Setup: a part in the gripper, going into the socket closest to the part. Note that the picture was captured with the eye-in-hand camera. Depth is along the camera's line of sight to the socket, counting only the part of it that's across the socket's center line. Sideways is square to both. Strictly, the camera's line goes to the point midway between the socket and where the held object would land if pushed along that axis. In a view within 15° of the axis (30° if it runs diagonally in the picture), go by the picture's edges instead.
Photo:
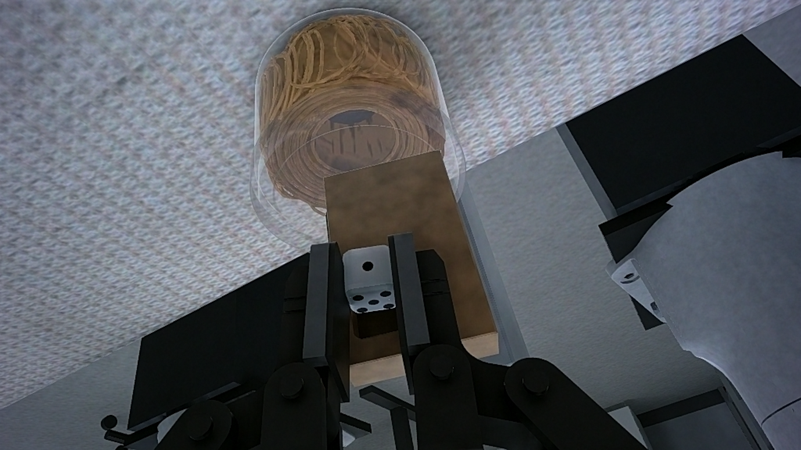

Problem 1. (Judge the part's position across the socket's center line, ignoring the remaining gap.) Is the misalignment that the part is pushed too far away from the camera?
Yes
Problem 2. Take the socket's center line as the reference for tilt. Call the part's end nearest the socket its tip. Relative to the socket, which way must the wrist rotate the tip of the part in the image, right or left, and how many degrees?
Right, 3 degrees
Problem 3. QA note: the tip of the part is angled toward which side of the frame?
Left
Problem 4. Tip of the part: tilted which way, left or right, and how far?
3° to the left
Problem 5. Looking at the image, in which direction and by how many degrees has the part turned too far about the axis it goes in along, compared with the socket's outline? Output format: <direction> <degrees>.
clockwise 3
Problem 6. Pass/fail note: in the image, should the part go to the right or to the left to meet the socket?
To the left
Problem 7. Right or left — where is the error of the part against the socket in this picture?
Right
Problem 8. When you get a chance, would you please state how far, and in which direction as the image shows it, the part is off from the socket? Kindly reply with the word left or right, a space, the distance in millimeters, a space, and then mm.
right 2.0 mm
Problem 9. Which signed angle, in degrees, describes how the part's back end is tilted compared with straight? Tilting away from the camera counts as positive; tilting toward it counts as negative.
-4°
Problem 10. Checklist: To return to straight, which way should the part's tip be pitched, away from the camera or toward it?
The tip should be pitched 4° toward the camera.
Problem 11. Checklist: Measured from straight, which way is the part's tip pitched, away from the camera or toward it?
The tip is pitched 4° away from the camera.
